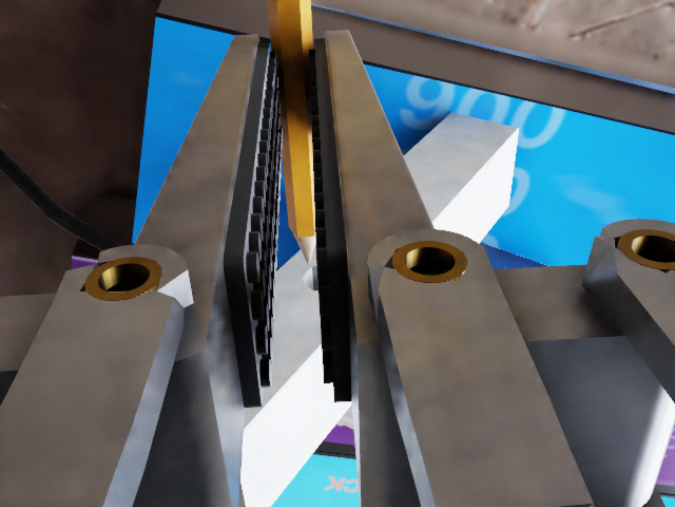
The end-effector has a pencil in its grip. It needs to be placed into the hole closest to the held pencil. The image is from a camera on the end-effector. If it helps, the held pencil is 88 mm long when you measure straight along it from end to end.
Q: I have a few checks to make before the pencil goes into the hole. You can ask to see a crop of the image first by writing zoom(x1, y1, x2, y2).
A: zoom(210, 150, 410, 350)
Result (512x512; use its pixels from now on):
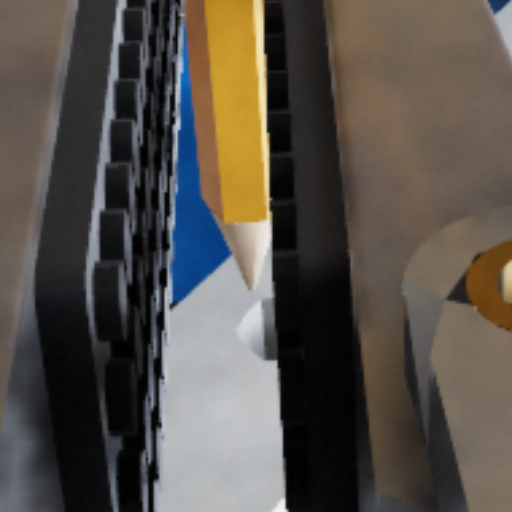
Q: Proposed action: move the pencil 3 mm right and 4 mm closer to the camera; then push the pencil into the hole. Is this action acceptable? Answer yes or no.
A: No. Swing the pencil's rear end 8.7° farther from the camera, pivoting on its leading end. Then make that move, and guide it straight in.
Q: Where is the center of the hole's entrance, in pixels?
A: (290, 328)
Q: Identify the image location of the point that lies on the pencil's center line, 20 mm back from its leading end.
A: (239, 128)
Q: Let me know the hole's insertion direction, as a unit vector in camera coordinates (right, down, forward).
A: [0.04, 0.79, 0.61]
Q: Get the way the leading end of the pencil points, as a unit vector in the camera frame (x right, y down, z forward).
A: [0.02, 0.69, 0.72]
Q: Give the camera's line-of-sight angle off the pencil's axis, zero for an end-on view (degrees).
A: 43.4
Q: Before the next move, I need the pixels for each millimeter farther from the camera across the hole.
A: 6.9
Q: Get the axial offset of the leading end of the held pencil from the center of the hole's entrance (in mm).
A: 2
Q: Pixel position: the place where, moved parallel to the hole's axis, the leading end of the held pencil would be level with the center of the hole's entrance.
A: (253, 306)
